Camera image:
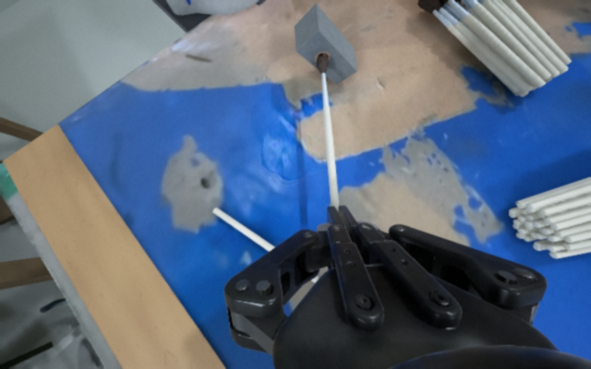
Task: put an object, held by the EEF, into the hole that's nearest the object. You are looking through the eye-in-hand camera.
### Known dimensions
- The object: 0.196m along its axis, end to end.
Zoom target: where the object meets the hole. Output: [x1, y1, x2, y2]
[280, 20, 380, 120]
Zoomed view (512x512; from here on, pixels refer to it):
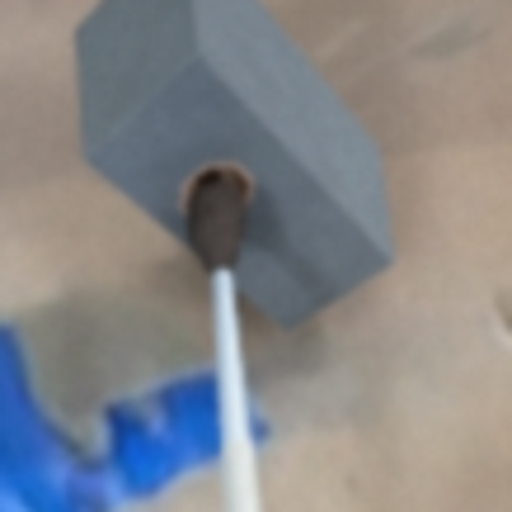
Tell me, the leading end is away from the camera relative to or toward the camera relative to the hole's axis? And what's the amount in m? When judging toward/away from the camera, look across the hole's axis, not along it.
Toward, 0.004 m
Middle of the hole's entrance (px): (216, 195)
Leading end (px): (213, 191)
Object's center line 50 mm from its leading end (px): (233, 411)
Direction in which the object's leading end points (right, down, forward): [-0.05, -0.98, 0.21]
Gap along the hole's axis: 0.002 m
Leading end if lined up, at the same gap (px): (217, 205)
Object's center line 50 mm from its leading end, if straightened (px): (234, 410)
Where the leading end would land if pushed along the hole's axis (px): (212, 180)
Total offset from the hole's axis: 0.004 m
